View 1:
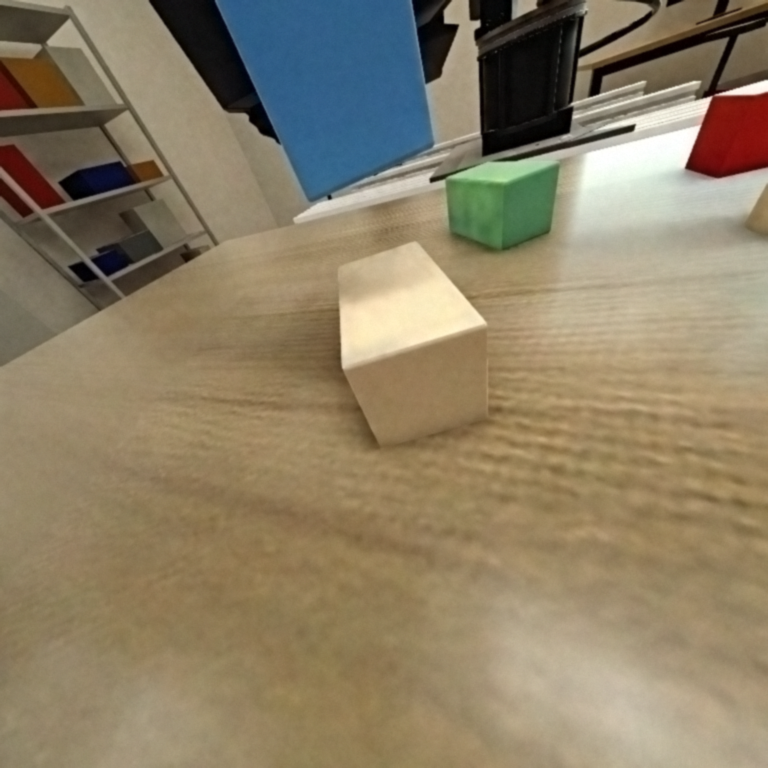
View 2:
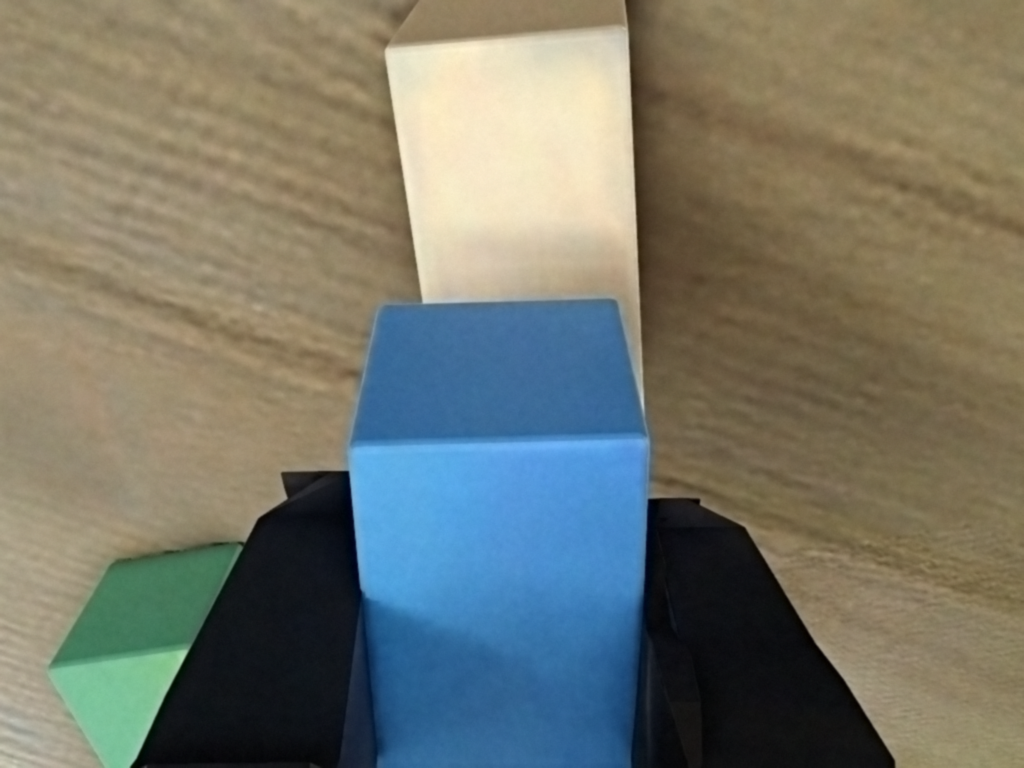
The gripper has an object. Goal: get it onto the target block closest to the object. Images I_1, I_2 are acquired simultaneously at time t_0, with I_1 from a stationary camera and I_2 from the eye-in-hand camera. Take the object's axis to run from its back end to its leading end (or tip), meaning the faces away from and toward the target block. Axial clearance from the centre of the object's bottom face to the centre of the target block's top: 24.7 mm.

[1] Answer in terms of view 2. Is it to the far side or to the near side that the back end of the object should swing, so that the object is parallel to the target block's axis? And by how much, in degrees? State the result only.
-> Far side, 1°

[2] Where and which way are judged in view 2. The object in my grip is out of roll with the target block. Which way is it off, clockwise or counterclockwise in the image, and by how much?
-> Clockwise, by 5°.

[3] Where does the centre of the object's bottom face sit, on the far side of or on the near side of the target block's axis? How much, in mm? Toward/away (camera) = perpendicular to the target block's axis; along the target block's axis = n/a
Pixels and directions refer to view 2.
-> Far side, 21.7 mm

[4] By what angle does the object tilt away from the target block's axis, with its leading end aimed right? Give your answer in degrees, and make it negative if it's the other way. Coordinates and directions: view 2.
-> -5
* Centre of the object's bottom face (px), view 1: [365, 165]
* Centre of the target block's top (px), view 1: [389, 285]
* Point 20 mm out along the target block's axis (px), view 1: [367, 201]
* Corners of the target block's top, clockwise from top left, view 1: [336, 265], [417, 239], [491, 321], [339, 367]
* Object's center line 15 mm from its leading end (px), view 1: [341, 88]
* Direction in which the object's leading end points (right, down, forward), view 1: [0.33, 0.68, 0.65]
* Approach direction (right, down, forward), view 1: [0.25, 0.70, 0.66]
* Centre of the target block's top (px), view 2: [526, 266]
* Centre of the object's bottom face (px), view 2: [506, 510]
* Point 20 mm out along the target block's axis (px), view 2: [516, 336]
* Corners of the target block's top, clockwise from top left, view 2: [379, 44], [630, 23], [647, 451], [443, 459]
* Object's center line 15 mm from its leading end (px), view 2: [507, 591]
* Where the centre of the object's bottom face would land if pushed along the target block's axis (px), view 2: [518, 406]
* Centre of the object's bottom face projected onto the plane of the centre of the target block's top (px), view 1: [388, 257]

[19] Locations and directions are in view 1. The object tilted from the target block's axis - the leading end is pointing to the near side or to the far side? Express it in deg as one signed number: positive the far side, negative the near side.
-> 0
